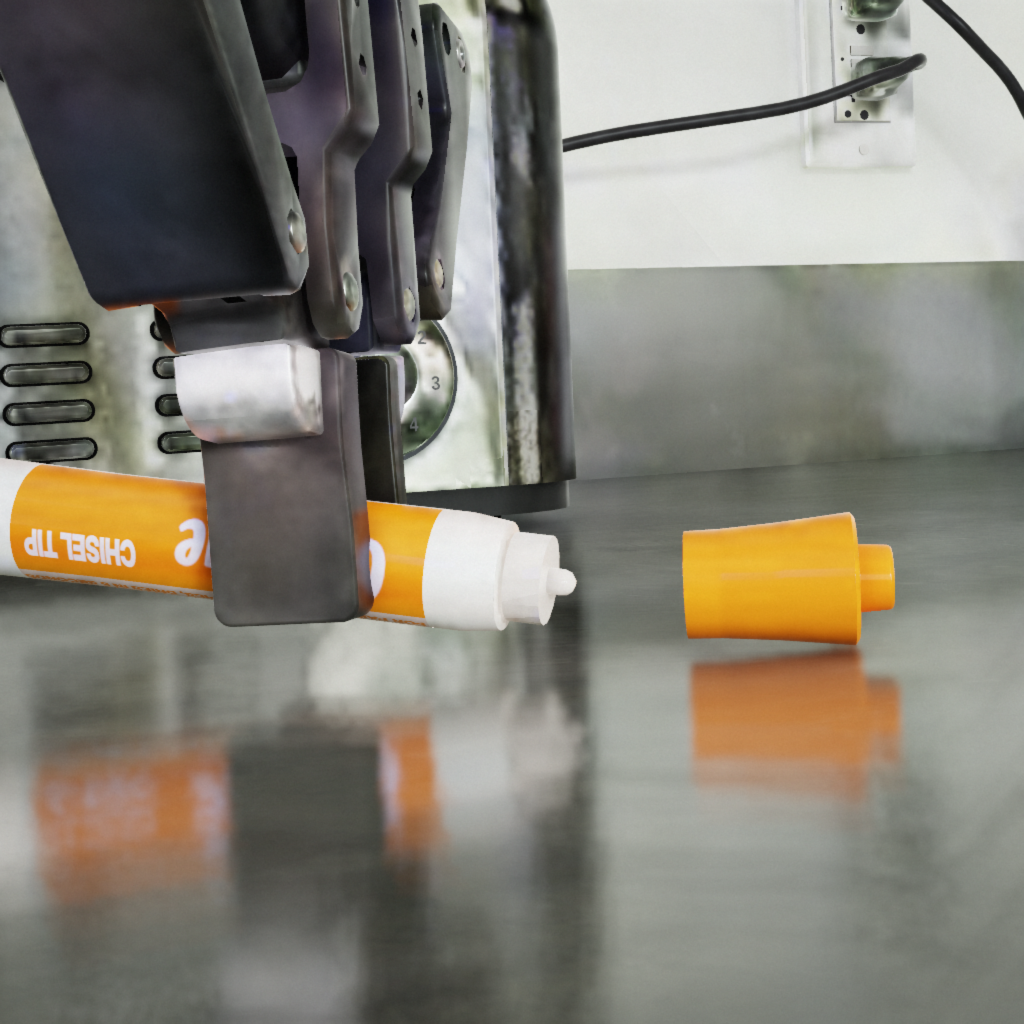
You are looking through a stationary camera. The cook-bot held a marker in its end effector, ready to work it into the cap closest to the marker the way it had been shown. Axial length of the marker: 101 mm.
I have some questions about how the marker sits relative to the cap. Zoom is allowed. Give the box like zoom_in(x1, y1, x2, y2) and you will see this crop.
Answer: zoom_in(190, 350, 730, 890)
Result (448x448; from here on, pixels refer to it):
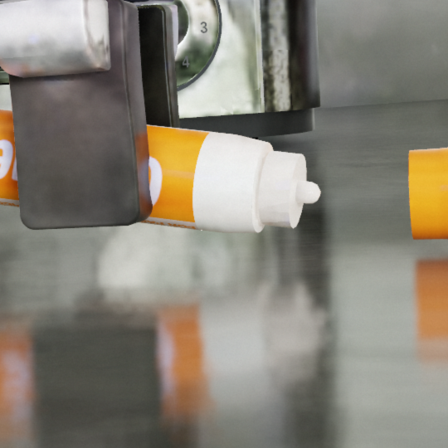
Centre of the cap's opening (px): [411, 194]
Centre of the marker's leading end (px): [320, 194]
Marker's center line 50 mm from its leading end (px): [46, 161]
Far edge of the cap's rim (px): [413, 194]
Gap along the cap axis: 15.1 mm
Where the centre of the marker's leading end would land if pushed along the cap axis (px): [409, 190]
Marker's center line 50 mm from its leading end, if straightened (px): [38, 205]
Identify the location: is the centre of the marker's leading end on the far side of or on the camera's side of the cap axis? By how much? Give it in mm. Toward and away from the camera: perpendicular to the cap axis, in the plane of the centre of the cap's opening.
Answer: Hard to tell from this view: probably between 16.0 mm to the camera's side and 3.0 mm to the camera's side. A closer look or another angle would help.
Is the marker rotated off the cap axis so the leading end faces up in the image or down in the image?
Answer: Down
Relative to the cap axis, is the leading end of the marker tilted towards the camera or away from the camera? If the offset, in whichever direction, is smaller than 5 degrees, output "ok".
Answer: ok
